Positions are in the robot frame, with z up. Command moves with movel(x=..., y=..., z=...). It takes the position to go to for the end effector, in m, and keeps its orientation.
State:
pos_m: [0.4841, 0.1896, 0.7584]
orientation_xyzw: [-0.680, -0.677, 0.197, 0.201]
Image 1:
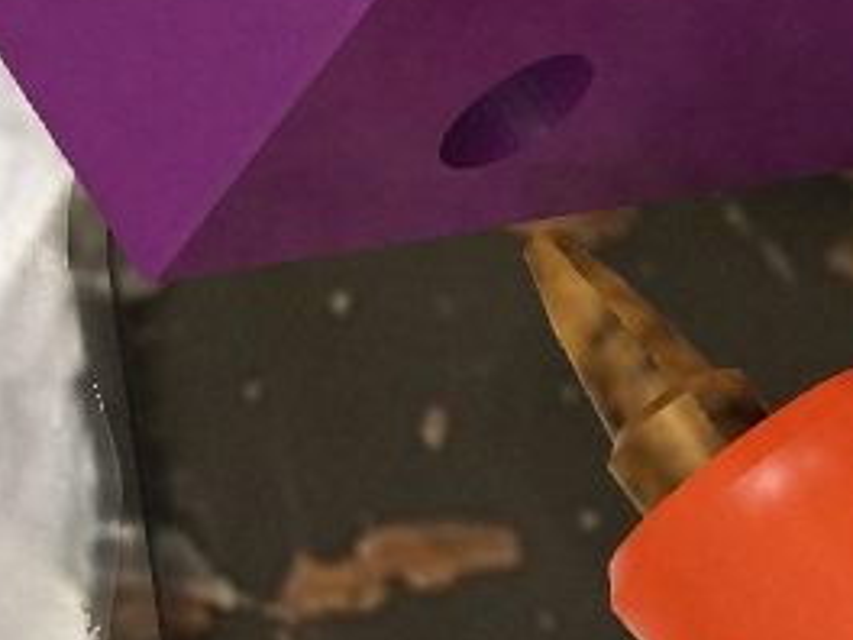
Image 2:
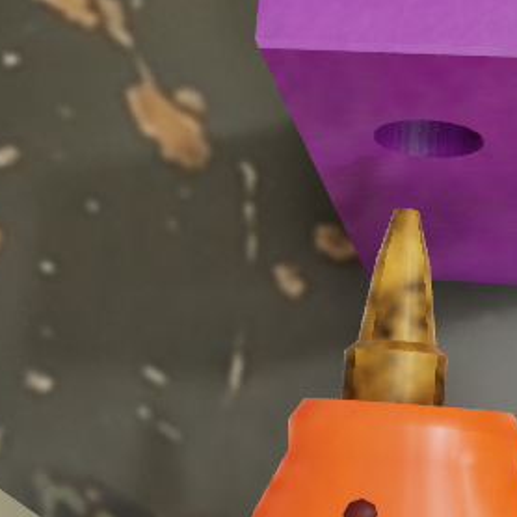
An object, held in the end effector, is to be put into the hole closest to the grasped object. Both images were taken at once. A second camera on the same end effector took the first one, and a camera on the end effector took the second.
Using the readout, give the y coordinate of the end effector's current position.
0.1896 m
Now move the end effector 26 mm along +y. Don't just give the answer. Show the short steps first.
Now at [0.4841, 0.1896, 0.7584]
Move by [0.0000, 0.0260, 0.0000]
x: 0.4841 + 0.0000 = 0.4841
y: 0.1896 + 0.0260 = 0.2156
z: 0.7584 + 0.0000 = 0.7584
Answer: movel(x=0.4841, y=0.2156, z=0.7584)
